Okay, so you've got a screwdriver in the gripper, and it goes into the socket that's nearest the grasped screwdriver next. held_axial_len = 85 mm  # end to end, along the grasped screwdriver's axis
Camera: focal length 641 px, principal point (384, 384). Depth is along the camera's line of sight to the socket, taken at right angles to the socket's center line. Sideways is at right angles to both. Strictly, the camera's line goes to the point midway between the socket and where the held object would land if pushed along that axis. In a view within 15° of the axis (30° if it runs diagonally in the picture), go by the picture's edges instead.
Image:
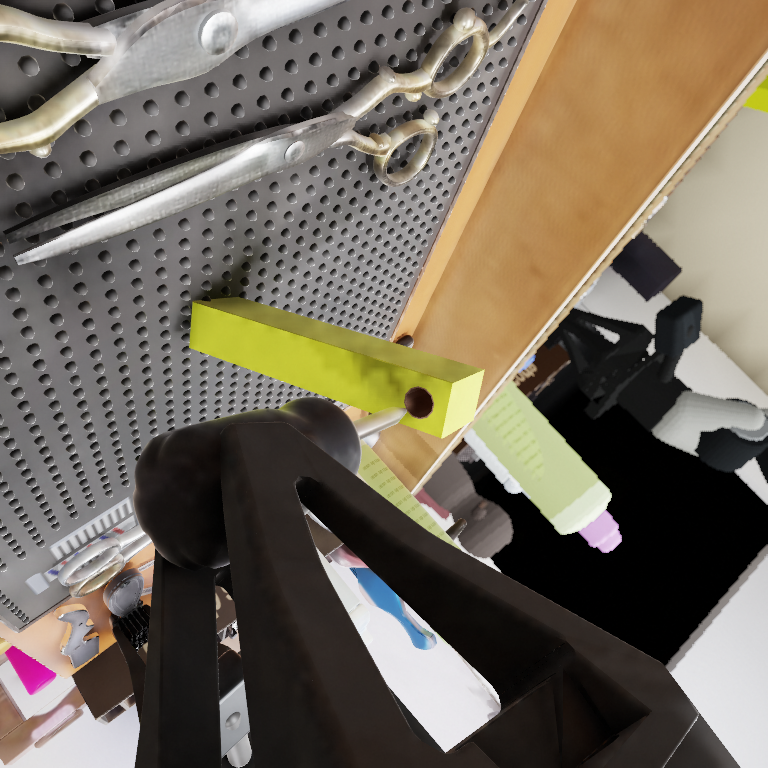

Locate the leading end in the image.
(405, 410)
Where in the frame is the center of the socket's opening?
(418, 402)
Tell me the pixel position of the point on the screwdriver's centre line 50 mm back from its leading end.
(294, 456)
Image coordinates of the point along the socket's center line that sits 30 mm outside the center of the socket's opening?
(361, 428)
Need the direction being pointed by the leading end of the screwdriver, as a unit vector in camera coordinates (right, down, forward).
[0.49, -0.16, 0.86]
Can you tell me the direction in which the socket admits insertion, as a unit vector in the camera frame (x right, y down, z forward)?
[0.50, -0.18, 0.85]
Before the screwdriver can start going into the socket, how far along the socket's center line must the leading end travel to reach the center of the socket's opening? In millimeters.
1.7 mm
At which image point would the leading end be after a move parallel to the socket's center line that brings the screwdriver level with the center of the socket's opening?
(407, 409)
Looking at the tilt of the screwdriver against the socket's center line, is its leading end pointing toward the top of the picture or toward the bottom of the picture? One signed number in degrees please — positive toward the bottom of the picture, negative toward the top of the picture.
+1
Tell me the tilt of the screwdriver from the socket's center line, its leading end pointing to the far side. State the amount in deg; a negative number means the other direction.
+1
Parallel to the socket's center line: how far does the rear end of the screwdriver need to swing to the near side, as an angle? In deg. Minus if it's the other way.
-1
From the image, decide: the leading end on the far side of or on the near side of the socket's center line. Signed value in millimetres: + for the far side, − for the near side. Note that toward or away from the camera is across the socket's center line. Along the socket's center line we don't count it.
+4.1
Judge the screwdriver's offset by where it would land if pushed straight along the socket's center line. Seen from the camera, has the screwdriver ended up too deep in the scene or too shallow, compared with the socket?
Too deep
